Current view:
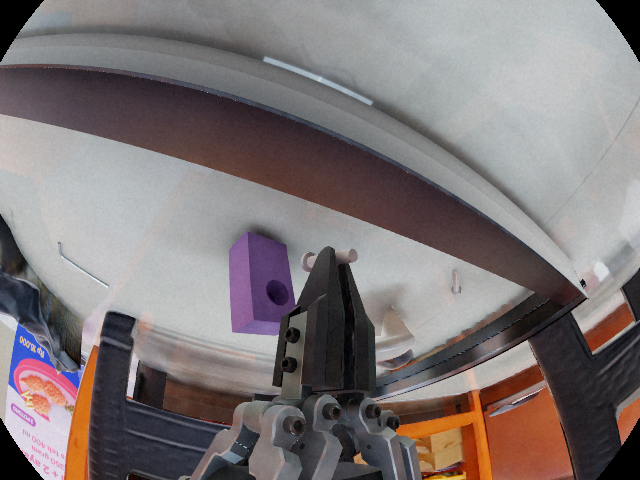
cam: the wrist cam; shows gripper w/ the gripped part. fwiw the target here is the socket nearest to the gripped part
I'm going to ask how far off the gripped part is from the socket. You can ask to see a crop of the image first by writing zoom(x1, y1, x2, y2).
zoom(210, 190, 370, 350)
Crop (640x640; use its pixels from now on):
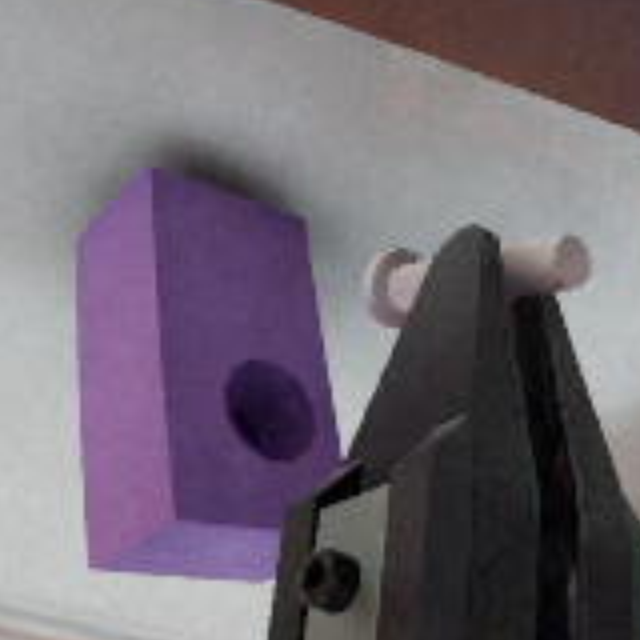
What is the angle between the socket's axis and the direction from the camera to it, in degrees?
45
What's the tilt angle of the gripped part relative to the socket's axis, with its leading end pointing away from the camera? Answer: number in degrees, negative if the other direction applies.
20
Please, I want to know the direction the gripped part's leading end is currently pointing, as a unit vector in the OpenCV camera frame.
[-0.63, 0.16, 0.76]
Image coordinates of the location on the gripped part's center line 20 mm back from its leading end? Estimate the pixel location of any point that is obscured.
(505, 272)
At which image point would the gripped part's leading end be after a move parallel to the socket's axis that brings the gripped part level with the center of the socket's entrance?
(260, 383)
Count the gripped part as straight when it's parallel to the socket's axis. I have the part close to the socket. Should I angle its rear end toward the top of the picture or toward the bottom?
Top
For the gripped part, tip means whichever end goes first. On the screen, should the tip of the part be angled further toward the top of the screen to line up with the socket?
No
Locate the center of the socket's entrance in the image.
(271, 409)
